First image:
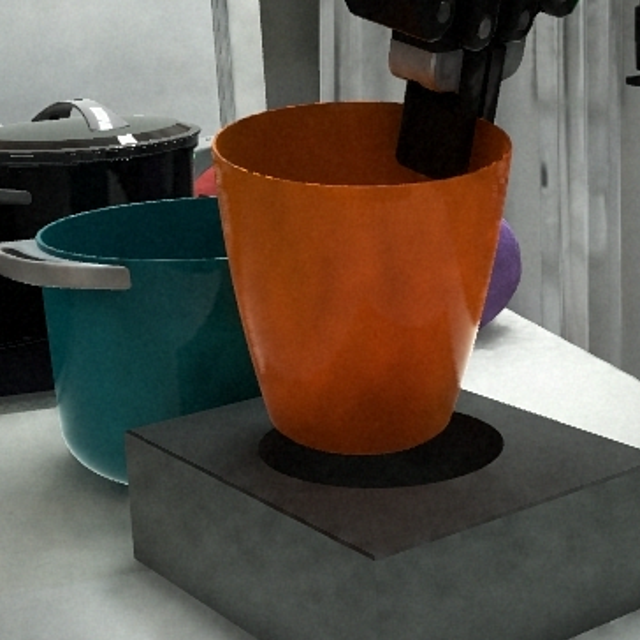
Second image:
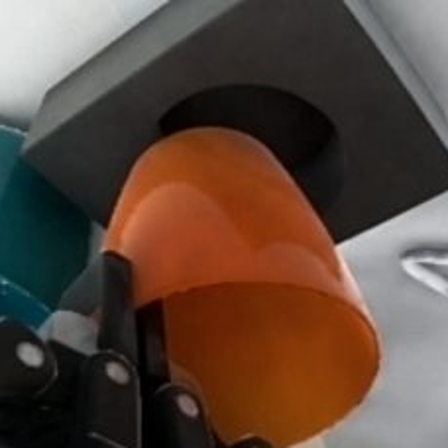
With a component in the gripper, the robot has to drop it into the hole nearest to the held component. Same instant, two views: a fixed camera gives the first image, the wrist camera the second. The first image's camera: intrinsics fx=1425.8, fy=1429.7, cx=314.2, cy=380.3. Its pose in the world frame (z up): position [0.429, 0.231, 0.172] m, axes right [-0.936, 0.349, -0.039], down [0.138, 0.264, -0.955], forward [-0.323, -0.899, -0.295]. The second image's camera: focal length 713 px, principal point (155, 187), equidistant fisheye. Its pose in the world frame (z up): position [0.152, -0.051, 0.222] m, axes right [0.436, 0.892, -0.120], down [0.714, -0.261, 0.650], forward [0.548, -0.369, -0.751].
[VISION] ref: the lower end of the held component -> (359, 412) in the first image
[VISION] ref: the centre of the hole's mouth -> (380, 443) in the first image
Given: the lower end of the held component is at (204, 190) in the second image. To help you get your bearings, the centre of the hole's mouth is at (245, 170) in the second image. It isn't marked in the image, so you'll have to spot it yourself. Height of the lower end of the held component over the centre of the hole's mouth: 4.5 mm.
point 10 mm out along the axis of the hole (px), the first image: (379, 408)
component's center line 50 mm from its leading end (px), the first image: (360, 245)
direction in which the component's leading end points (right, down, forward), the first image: [0.01, 0.90, 0.44]
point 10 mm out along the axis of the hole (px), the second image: (244, 189)
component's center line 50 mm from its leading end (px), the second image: (220, 303)
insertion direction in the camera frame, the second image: [0.12, -0.65, 0.75]
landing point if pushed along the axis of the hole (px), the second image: (205, 181)
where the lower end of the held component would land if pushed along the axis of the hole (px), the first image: (360, 427)

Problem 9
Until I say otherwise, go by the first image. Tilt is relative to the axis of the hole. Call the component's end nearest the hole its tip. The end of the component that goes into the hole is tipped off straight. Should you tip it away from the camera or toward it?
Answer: toward

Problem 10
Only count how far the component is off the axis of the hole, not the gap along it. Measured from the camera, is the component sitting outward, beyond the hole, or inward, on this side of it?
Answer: Outward

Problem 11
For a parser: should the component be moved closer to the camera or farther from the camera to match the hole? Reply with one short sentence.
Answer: It should be moved closer to the camera.

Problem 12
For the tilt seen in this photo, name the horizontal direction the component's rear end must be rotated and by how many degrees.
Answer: Left, 2°

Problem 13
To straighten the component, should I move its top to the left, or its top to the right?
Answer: Top to the left

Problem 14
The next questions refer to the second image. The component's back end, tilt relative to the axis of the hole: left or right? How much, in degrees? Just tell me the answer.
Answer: right, 9 degrees
